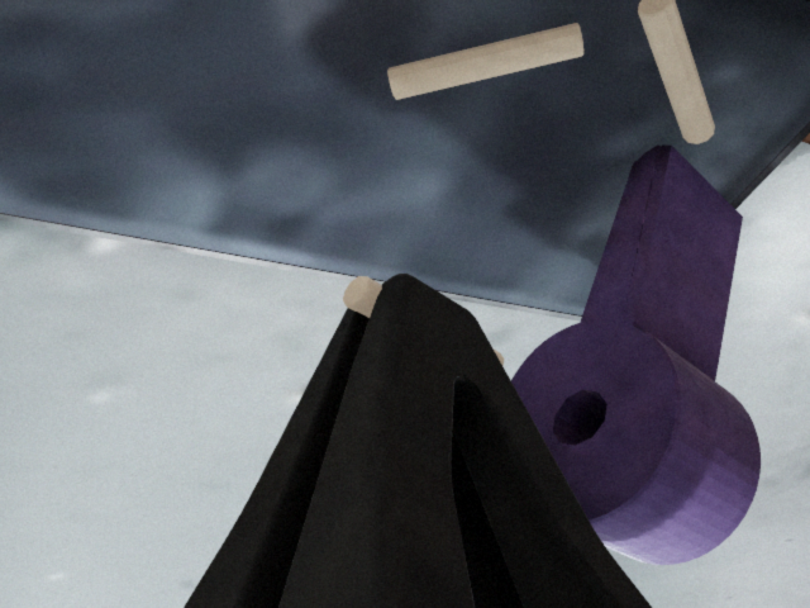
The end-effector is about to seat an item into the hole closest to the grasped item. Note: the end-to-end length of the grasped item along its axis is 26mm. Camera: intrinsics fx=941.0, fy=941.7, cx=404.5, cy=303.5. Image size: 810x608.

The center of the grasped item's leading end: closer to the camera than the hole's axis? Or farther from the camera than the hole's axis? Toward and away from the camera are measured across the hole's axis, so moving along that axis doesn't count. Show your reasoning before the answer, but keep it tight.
Leading end at (492, 366), hole at (579, 417)
Gap along the axis ≈ 16.8 mm
Pushed straight in, it lands at (561, 406)
Its miss has a component of 20.9 px farther from the camera
Scale that way ≈ 5.36 px/mm
Offset = 20.9 / 5.36 = 3.9 mm
Answer: farther

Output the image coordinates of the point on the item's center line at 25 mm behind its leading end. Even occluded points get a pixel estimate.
(362, 294)

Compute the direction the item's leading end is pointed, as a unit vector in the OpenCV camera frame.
[0.68, 0.39, 0.62]

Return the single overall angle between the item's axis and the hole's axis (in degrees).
1°
